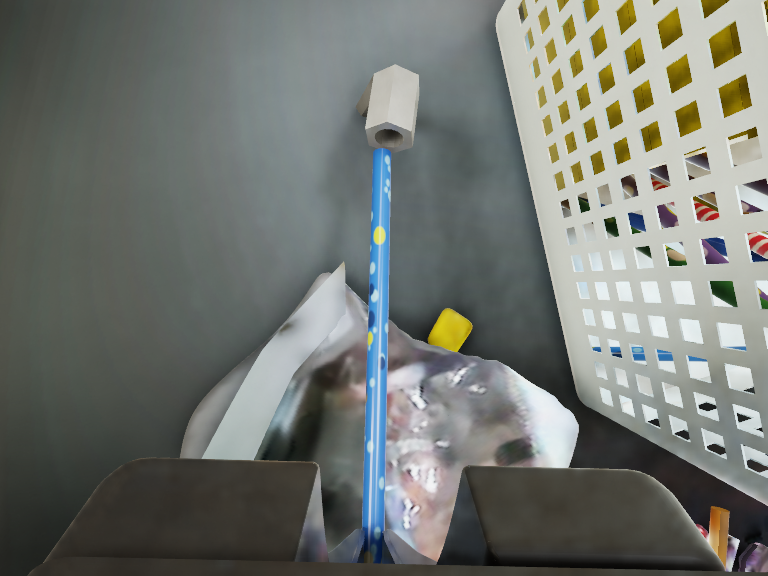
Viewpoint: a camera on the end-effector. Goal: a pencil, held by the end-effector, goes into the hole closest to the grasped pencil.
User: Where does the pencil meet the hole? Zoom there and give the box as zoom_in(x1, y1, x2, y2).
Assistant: zoom_in(310, 100, 440, 230)
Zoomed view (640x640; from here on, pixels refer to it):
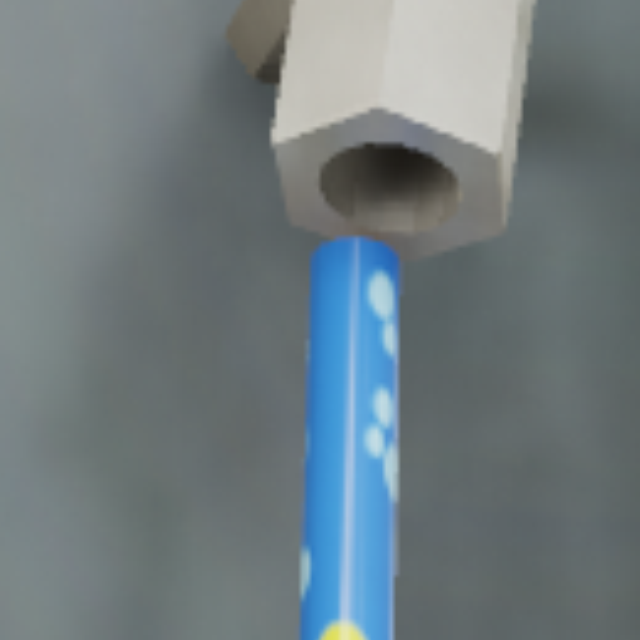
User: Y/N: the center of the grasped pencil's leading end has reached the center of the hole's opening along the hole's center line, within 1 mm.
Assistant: Yes
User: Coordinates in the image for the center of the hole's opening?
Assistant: (390, 189)
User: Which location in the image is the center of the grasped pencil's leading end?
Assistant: (355, 260)
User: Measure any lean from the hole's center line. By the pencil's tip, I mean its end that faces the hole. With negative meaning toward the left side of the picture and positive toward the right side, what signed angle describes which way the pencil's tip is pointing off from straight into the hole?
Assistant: -6°
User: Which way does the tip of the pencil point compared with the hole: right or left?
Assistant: Left
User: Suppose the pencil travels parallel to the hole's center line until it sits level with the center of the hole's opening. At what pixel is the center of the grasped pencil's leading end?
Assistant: (356, 254)
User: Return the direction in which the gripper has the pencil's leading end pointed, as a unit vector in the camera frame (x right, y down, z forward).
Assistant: [0.02, -0.96, 0.29]
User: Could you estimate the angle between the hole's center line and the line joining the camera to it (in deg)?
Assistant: 55
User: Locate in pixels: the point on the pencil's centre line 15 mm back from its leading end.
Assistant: (351, 433)
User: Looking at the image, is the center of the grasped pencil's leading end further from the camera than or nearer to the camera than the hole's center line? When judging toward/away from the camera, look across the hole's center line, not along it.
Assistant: Further
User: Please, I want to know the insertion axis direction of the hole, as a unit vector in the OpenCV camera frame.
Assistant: [0.12, -0.94, 0.31]
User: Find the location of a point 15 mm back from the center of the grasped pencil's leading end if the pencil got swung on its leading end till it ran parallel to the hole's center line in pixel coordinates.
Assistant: (330, 429)
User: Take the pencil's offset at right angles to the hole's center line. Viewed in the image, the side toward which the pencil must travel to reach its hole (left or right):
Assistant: Right
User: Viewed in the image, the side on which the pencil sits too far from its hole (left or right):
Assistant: Left
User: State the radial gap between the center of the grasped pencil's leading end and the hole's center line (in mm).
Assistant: 9.1
